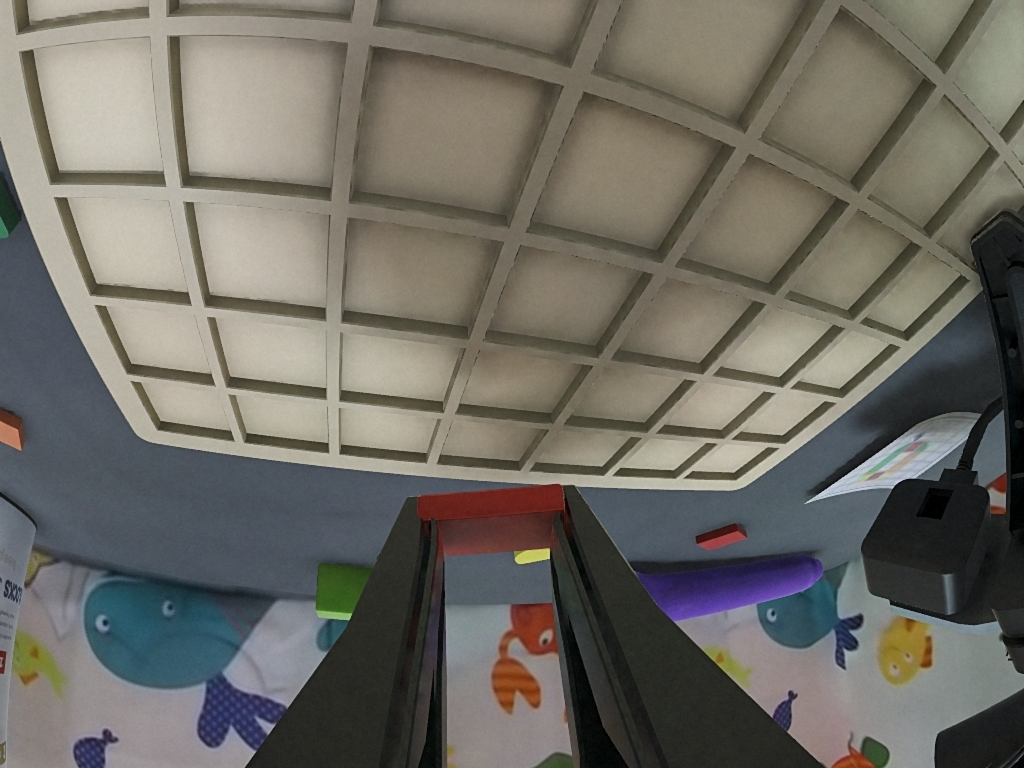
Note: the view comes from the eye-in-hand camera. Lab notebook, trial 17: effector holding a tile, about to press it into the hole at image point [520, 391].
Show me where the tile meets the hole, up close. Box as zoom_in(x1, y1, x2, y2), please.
zoom_in(320, 220, 710, 610)
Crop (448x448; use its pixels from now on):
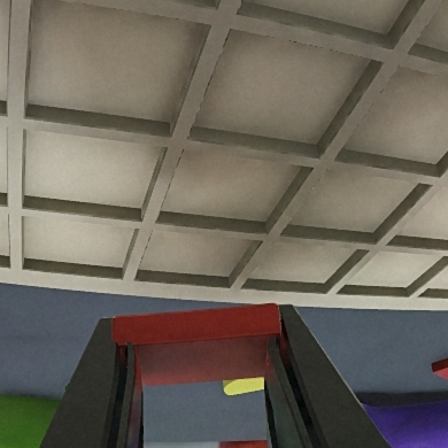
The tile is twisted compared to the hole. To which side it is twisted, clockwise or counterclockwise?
Counterclockwise
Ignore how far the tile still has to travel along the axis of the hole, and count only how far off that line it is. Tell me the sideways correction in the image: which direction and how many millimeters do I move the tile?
Right, 6.7 mm
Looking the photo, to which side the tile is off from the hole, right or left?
Left
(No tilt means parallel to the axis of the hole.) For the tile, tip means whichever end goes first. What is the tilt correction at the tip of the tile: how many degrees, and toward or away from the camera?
2° away from the camera
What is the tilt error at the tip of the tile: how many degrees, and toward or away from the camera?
2° toward the camera
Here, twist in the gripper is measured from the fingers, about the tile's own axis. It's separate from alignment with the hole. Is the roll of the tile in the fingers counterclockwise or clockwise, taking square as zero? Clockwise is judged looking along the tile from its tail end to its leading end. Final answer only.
Counterclockwise
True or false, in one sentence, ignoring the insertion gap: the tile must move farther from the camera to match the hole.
True, it must move farther from the camera.
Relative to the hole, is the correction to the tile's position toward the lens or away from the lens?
Away from the lens
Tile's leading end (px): (203, 335)
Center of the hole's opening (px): (230, 197)
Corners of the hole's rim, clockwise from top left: (183, 149), (313, 167), (267, 234), (155, 223)
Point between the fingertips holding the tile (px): (203, 345)
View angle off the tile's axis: 71°
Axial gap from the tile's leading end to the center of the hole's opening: 33.7 mm
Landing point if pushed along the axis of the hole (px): (195, 173)
